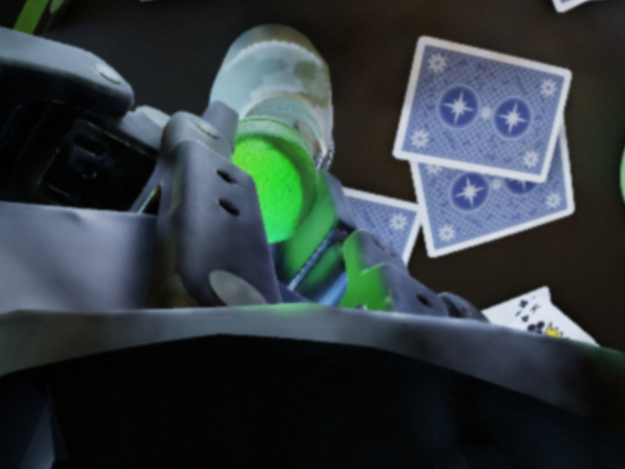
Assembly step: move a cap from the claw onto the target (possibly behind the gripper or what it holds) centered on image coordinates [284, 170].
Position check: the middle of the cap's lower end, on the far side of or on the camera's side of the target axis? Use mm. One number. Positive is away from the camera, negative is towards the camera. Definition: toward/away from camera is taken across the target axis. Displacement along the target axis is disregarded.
-3
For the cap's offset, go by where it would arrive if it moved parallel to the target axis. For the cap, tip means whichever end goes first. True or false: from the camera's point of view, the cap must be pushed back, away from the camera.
True
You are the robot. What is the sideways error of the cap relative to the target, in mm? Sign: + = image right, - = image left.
-6 mm
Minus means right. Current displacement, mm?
6 mm
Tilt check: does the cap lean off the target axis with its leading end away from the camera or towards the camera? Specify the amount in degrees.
0°
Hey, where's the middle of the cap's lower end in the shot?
(259,168)
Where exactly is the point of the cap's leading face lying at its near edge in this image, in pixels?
(256,115)
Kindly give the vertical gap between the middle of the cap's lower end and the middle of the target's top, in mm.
6
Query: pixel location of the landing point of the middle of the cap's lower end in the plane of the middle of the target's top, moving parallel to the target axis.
(259,161)
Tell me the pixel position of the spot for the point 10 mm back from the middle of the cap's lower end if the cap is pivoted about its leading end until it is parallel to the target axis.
(259,181)
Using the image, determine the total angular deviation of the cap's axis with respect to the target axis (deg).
1
